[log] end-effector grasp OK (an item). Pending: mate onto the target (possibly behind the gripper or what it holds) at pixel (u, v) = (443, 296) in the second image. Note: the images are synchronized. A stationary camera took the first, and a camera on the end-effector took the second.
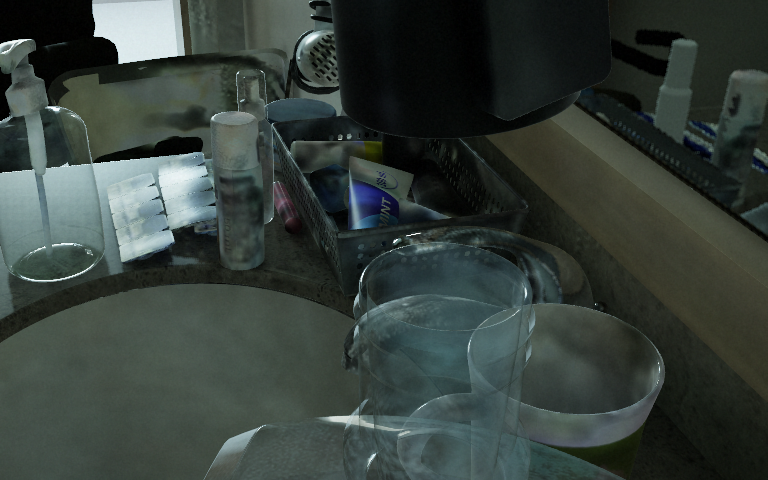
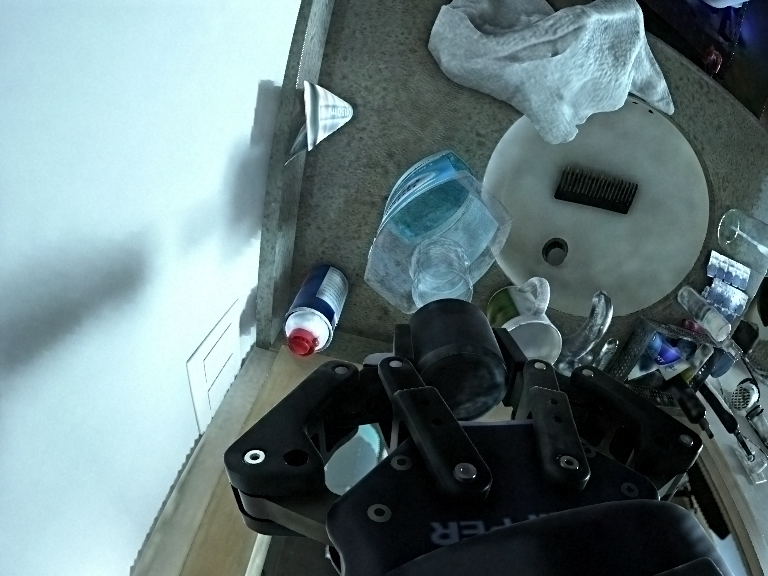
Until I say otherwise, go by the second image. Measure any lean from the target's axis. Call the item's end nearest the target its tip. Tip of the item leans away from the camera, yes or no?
Yes
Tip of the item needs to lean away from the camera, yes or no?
No
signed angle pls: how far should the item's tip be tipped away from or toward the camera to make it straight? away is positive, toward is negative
-5.4°
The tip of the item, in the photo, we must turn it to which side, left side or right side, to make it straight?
right
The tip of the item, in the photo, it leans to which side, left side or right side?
left
